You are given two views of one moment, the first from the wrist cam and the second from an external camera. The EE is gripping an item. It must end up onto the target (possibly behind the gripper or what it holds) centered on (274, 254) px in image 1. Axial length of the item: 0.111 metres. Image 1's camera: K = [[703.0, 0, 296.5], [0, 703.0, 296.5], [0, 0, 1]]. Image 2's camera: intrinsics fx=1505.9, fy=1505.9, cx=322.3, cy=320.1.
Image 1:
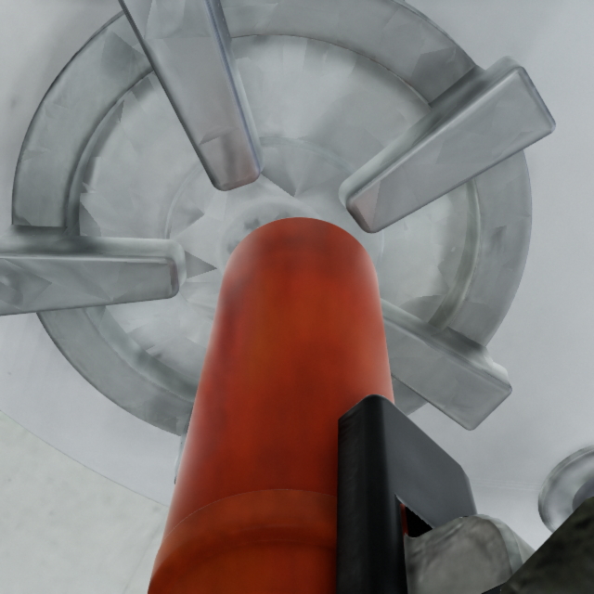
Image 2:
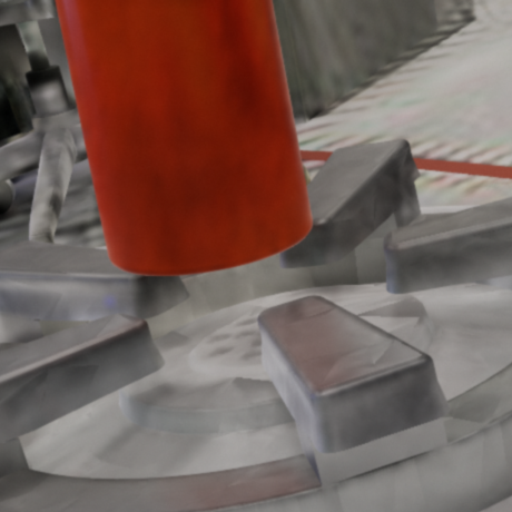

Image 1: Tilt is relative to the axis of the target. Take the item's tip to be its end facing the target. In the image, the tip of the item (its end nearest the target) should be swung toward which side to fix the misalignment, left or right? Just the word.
left
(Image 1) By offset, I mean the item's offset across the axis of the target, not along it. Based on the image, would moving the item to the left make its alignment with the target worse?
No
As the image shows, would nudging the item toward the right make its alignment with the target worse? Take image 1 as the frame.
Yes
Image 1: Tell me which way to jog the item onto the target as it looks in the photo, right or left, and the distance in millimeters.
Left, 5.8 millimeters
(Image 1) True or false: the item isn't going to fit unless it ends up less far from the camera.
True
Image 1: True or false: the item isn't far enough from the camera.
False
